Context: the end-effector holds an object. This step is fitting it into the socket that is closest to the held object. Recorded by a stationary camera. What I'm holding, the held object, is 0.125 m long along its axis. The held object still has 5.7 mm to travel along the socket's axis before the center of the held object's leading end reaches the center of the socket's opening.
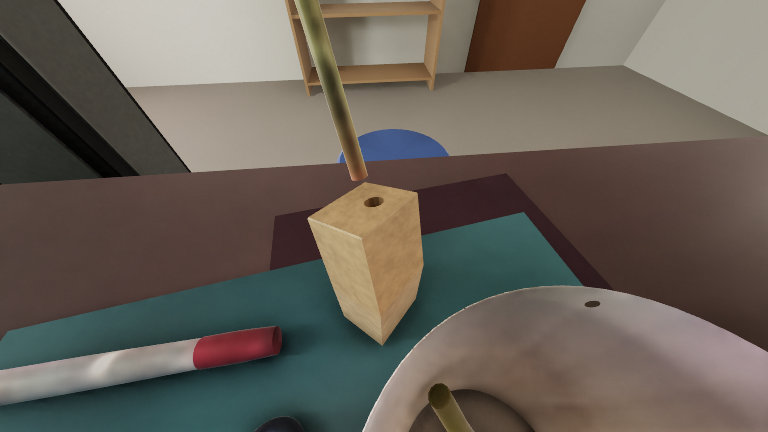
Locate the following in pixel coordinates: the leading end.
[359, 177]

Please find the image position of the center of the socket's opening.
[373, 201]

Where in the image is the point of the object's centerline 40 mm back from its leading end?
[320, 45]

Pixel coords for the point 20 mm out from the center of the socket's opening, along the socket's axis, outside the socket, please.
[362, 142]

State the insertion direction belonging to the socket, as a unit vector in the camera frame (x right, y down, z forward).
[0.15, 0.84, 0.52]

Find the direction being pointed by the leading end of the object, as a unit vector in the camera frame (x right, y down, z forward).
[0.23, 0.85, 0.48]

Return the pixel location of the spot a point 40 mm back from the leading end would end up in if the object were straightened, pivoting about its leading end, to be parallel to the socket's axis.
[330, 42]

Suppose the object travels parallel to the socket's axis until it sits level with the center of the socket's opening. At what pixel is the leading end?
[362, 191]

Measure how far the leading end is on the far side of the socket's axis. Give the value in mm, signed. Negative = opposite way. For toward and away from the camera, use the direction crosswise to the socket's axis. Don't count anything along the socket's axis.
9.9

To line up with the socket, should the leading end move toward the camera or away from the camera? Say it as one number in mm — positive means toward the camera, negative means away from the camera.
9.9

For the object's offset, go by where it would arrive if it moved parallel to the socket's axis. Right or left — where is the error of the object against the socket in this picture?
Left

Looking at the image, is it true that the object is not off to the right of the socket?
Yes

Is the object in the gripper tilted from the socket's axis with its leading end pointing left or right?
Right

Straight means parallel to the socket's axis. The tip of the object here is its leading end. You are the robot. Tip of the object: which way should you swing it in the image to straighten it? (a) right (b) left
b
